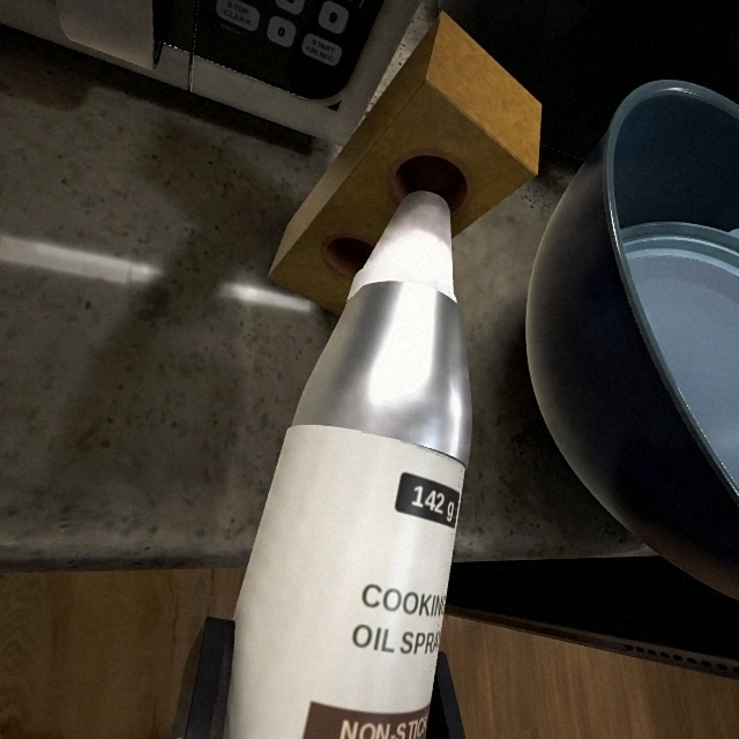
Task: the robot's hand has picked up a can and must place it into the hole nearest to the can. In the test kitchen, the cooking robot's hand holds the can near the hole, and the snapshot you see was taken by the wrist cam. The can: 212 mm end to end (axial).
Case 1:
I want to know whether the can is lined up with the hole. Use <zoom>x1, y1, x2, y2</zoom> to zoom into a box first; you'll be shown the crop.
<zoom>280, 30, 650, 400</zoom>
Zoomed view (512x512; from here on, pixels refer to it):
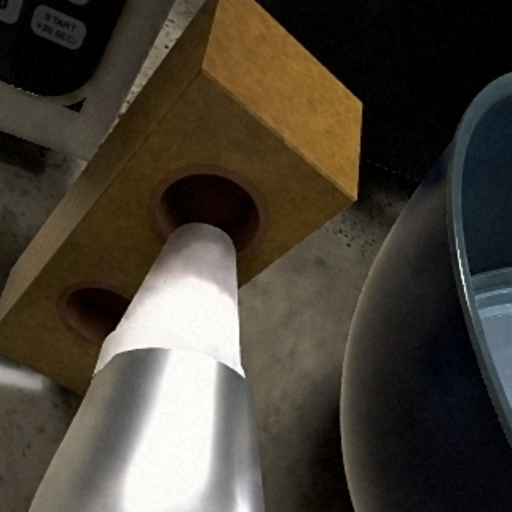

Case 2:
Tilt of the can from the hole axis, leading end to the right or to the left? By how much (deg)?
1 degree right

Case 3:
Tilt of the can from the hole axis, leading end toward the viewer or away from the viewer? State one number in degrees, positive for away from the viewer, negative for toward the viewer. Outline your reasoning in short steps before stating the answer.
If it were straight, the can would be seen about 43° from end-on
It's seen about 49° from end-on
Its tail end leans 49 - 43 = 6° away from the viewer, so its leading end points toward the viewer
Answer: -6

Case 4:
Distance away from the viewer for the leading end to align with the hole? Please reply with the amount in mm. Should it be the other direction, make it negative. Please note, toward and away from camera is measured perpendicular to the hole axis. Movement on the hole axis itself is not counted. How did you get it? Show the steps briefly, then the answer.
Leading end at [202, 241], hole at [207, 219]
Gap along the axis ≈ 6.3 mm
Pushed straight in, it lands at [206, 224]
Its miss has a component of 5.7 px away from the viewer
Scale that way ≈ 3.06 px/mm
Offset = 5.7 / 3.06 = 1.9 mm
Answer: -1.9

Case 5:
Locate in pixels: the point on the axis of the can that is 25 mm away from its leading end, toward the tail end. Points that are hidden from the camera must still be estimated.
[185, 320]

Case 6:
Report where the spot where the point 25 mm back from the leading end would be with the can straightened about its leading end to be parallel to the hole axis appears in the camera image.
[187, 313]

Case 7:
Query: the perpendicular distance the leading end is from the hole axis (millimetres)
1.9
